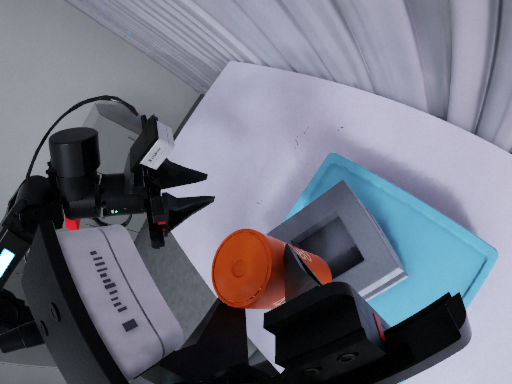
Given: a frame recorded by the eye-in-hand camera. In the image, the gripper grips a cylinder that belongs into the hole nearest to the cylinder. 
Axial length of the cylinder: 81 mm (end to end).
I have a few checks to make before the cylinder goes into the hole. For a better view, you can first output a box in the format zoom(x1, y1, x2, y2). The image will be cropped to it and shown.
zoom(170, 144, 410, 384)
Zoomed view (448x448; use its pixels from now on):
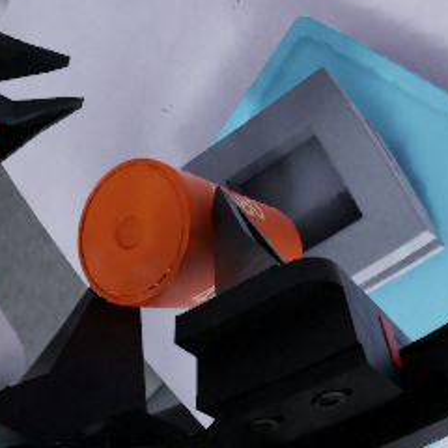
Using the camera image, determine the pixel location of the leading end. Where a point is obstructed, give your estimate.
(253, 257)
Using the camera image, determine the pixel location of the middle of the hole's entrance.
(289, 198)
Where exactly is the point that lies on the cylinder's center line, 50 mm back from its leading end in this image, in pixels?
(186, 243)
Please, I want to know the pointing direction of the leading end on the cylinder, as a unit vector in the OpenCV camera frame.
[0.62, 0.37, 0.69]
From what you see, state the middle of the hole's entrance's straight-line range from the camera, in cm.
22.2 cm
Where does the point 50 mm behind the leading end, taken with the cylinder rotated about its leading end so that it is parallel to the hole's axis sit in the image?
(193, 254)
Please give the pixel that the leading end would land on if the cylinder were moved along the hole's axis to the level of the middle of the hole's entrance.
(263, 257)
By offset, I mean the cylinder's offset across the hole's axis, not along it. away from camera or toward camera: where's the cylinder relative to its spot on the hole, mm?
away from camera, 7.1 mm
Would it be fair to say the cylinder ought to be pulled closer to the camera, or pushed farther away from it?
pulled
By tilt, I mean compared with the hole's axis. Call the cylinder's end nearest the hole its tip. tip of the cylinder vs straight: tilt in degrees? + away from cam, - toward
-4.4°
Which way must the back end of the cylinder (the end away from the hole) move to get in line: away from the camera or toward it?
Toward it
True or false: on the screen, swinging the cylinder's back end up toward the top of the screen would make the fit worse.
True
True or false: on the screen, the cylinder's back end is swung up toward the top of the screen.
True
